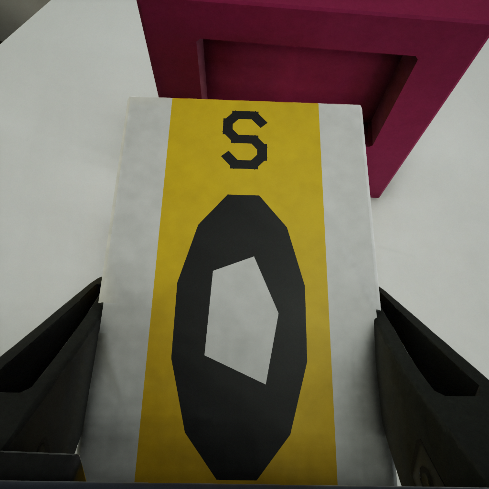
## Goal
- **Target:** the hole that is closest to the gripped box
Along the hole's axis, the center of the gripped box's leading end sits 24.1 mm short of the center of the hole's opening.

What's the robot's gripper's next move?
Swing the gripped box's back end 3.2° left and 3.1° towards the camera, pivoting on its leading end. Shift the gripped box 17.8 mm right and 5.6 mm away from the camera. Then guide it straight in.
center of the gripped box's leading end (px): (243, 141)
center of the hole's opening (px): (296, 100)
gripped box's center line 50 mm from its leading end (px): (240, 285)
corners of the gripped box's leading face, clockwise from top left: (127, 93), (362, 102), (328, 177), (154, 171)
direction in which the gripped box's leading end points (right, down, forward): [0.02, -0.94, 0.34]
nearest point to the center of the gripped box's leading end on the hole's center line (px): (294, 154)
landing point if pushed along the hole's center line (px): (248, 87)
